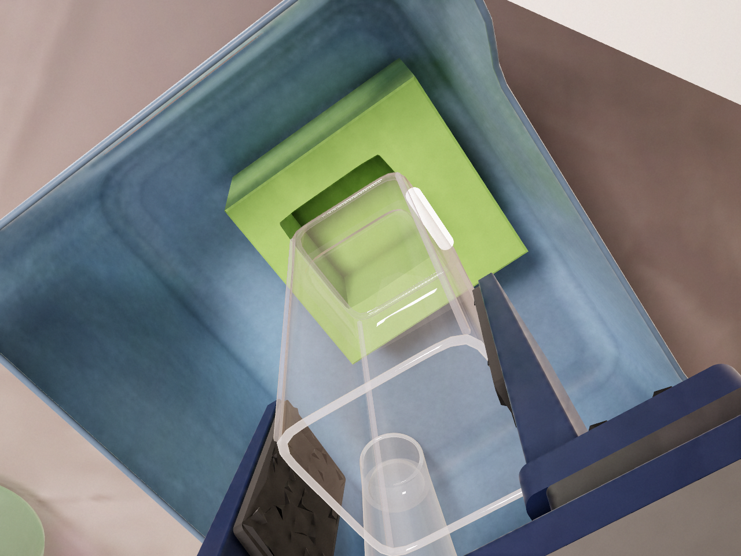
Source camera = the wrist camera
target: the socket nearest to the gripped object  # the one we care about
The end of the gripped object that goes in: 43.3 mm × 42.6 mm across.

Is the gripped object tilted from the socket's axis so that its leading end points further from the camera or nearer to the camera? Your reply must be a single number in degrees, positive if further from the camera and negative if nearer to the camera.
-7
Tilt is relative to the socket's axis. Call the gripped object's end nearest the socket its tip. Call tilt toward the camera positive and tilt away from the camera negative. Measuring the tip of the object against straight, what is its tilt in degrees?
+7°
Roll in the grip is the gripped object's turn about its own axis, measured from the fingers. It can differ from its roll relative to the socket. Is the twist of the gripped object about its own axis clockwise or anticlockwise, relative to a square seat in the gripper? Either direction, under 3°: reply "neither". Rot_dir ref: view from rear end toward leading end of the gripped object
neither
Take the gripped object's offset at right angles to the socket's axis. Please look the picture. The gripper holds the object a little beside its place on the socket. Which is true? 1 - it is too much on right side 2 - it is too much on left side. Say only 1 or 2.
1
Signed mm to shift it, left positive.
3.1 mm
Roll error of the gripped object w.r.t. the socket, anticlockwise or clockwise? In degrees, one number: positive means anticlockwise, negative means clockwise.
-1
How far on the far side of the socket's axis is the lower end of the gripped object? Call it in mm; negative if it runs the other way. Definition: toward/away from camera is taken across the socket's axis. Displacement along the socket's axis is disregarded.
-7.8
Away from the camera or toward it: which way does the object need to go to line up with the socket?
away
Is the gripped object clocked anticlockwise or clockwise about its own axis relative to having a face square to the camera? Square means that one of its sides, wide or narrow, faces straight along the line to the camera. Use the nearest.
Anticlockwise
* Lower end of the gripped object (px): x=376, y=248
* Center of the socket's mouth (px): x=363, y=234
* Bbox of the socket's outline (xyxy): [276, 150, 447, 311]
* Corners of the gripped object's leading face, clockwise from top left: x=285, y=235, x=398, y=163, x=463, y=260, x=357, y=323
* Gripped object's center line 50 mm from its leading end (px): x=398, y=342
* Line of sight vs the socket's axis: 22°
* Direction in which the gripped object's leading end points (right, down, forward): [-0.11, -0.52, 0.85]
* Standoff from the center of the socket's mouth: 33.5 mm
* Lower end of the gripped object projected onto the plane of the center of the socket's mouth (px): x=367, y=212
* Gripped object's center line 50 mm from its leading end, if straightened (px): x=396, y=322
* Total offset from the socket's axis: 8.4 mm
